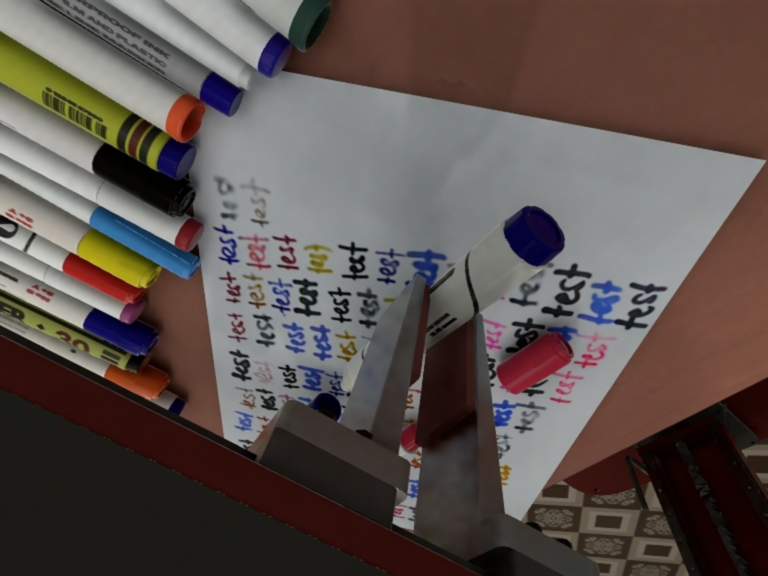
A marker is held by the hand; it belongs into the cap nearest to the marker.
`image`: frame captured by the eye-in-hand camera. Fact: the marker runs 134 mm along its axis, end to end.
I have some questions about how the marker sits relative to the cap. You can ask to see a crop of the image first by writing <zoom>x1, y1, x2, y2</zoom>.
<zoom>280, 370, 380, 470</zoom>
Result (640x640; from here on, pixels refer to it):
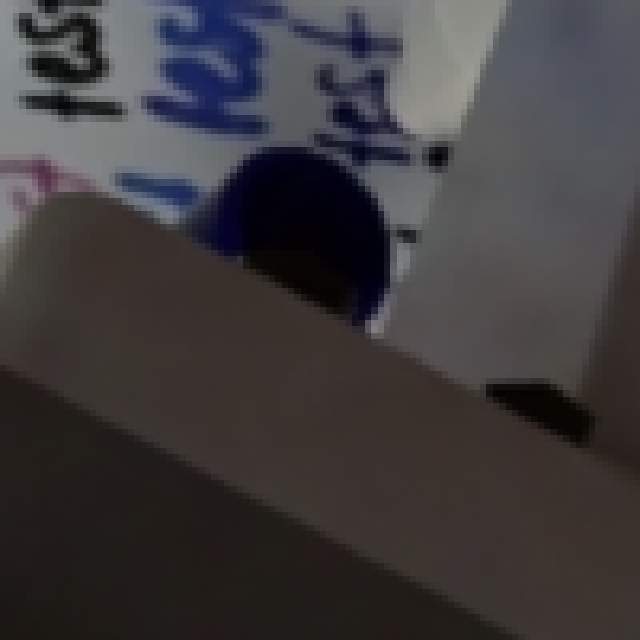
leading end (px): [389, 124]
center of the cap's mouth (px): [312, 236]
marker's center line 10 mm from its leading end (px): [441, 83]
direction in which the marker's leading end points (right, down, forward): [-0.46, 0.48, 0.75]
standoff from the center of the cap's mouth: 16.4 mm
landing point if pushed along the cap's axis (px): [275, 217]
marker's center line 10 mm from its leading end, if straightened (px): [464, 64]
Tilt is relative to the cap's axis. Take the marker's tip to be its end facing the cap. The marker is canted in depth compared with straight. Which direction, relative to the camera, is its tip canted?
Away from the camera
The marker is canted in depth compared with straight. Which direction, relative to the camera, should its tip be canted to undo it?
Toward the camera
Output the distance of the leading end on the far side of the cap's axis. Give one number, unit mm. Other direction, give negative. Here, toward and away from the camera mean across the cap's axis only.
-1.9
